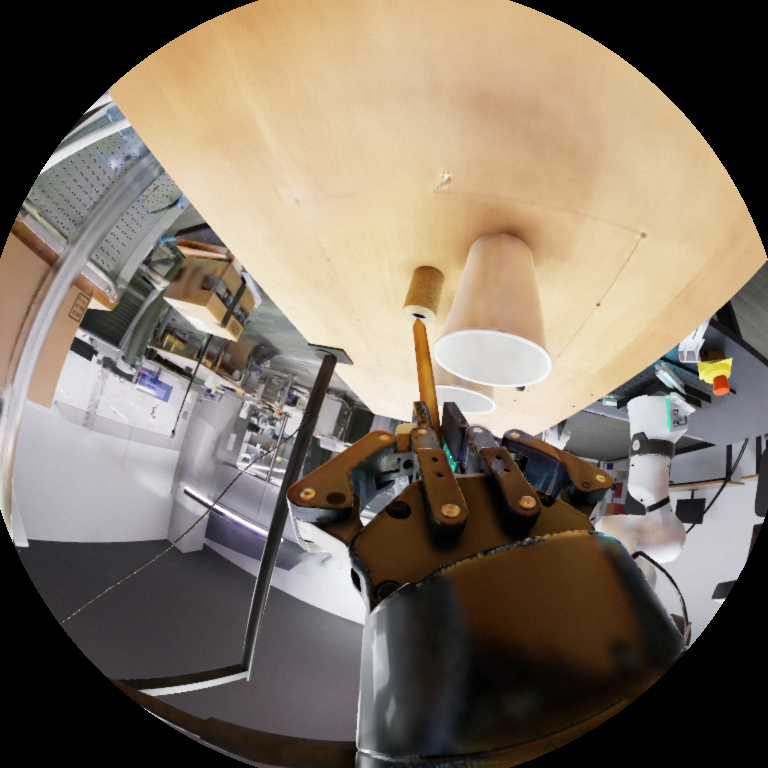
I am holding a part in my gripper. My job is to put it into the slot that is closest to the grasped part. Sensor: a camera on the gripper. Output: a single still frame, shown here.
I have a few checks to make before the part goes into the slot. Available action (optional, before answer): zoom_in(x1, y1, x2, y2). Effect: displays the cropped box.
zoom_in(370, 290, 470, 390)
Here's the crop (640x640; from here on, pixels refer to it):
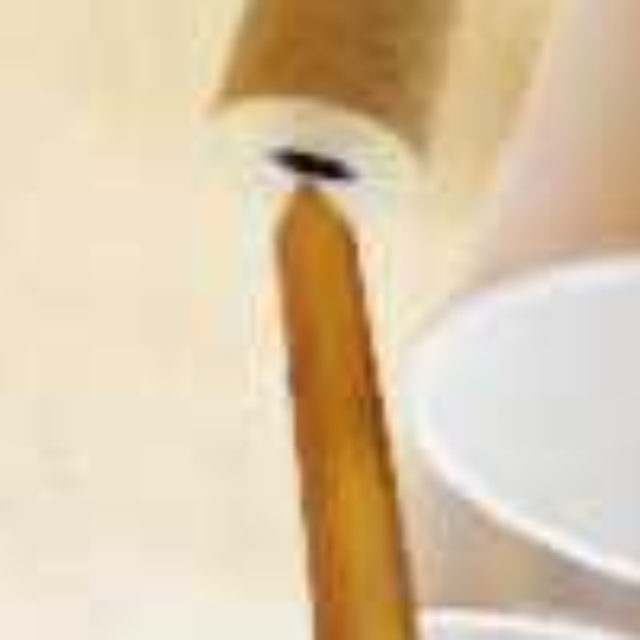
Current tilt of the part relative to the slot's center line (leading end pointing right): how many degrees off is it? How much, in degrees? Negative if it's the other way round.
-12
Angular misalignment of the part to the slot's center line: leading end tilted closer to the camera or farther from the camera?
farther
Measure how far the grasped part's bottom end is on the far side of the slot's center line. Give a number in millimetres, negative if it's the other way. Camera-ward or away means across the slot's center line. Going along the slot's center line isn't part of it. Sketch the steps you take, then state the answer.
Leading end at (305, 172), slot at (313, 165)
Gap along the axis ≈ 3.5 mm
Pushed straight in, it lands at (310, 154)
Its miss has a component of 10.0 px closer to the camera
Scale that way ≈ 3.42 px/mm
Offset = 10.0 / 3.42 = 2.9 mm
Final answer: -2.9
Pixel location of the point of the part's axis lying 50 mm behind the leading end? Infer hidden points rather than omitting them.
(334, 381)
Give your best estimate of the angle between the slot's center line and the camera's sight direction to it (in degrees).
58 degrees
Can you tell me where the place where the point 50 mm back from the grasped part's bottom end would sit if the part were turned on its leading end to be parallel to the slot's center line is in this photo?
(226, 467)
